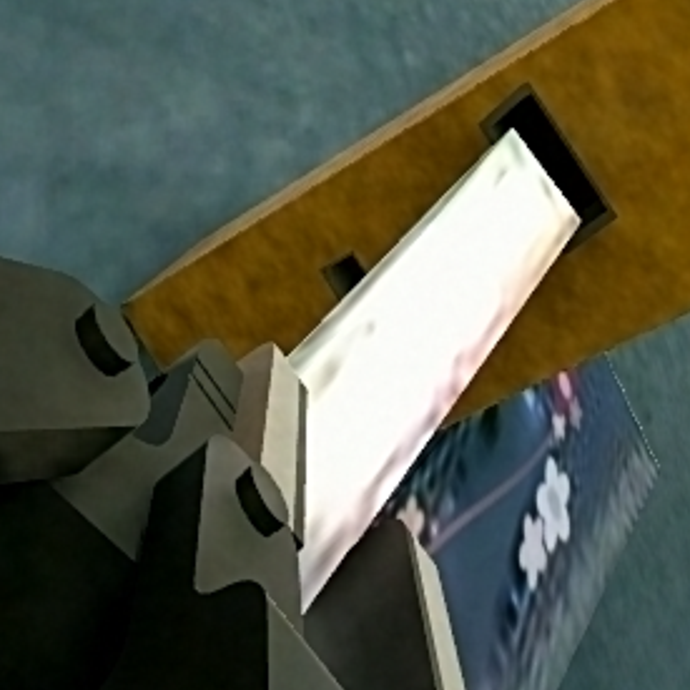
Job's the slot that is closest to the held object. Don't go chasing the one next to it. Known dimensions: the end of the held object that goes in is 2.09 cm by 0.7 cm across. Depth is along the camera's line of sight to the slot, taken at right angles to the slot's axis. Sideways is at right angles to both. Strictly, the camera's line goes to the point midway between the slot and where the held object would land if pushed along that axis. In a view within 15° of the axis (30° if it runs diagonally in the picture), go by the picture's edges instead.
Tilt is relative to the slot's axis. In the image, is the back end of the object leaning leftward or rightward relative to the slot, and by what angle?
Leftward, 5°

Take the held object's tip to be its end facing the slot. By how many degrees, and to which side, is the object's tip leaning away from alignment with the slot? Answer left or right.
5 degrees, right

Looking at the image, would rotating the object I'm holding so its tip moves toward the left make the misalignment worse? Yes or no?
No

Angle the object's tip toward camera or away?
away
